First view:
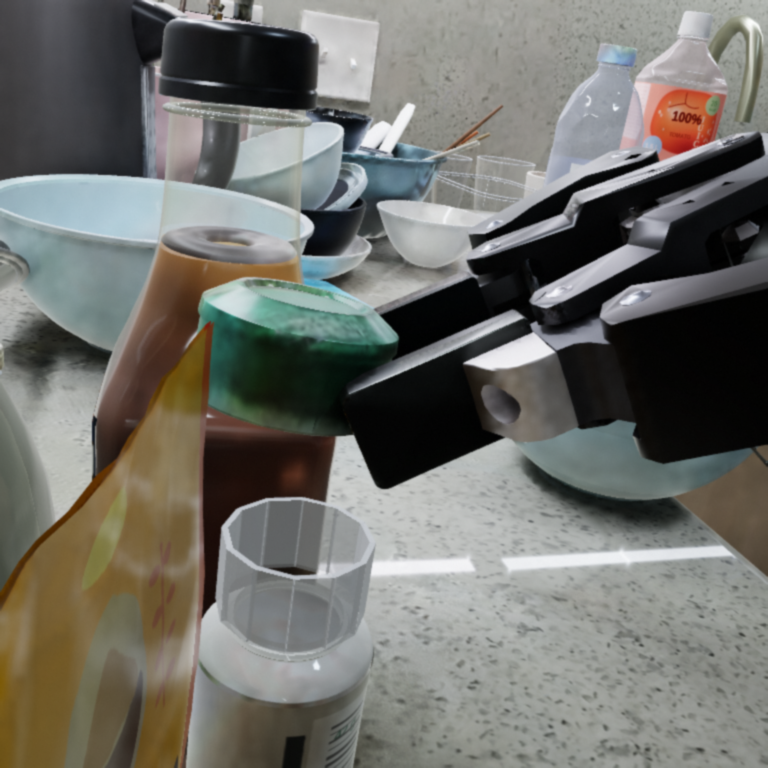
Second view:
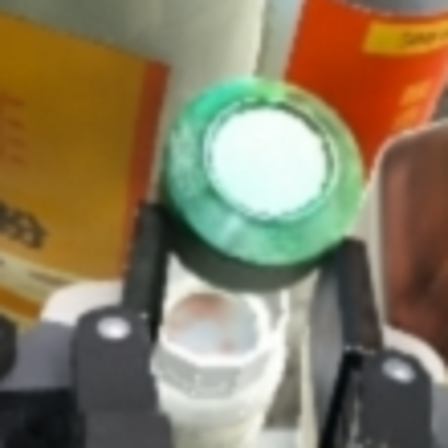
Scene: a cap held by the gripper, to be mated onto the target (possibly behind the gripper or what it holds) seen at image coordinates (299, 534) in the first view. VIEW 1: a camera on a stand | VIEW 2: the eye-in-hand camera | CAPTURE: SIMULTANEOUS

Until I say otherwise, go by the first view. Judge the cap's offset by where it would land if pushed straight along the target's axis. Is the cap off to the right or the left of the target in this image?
The left

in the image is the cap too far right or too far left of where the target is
too far left

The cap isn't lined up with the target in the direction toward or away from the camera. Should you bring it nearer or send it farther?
Nearer

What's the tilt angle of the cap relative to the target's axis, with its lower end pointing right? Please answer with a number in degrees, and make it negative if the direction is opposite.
-5

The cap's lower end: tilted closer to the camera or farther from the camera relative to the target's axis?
closer

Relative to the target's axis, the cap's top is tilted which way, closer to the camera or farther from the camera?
farther
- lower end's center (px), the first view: (283, 402)
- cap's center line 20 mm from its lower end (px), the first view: (302, 309)
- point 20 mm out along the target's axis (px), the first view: (309, 452)
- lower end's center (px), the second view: (247, 205)
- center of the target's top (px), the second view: (218, 297)
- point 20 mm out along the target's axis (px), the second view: (228, 255)
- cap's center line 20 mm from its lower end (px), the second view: (268, 163)
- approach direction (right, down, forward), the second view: [-0.17, 0.66, 0.73]
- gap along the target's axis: 30 mm
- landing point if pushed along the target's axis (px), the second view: (230, 272)
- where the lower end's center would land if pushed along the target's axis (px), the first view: (269, 528)
